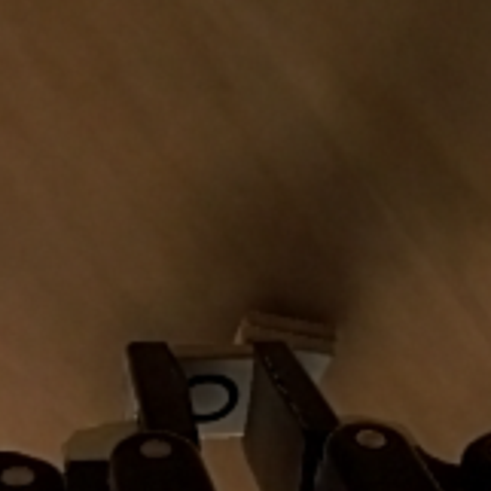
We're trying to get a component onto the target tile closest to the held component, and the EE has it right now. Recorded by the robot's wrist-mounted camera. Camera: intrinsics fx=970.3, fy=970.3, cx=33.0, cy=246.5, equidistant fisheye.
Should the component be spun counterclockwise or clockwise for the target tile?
Clockwise
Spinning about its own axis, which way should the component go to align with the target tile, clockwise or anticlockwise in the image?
It should go clockwise.
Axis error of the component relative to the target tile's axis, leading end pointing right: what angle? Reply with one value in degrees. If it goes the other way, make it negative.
-1
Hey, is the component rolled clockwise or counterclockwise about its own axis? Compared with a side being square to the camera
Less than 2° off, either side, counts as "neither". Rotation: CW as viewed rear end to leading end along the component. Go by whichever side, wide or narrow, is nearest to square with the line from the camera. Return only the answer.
clockwise
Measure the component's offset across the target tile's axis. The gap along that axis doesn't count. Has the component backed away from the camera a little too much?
No
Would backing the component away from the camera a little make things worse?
No
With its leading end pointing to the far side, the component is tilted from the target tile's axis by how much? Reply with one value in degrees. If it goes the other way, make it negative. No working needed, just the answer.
4
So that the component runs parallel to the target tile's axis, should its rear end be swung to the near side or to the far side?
far side
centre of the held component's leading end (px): (202, 384)
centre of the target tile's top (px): (273, 383)
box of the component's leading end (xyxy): [146, 340, 260, 426]
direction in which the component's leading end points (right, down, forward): [-0.02, -0.48, 0.88]
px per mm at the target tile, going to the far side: 3.9
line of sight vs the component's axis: 39°
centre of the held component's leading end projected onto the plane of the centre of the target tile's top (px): (200, 375)
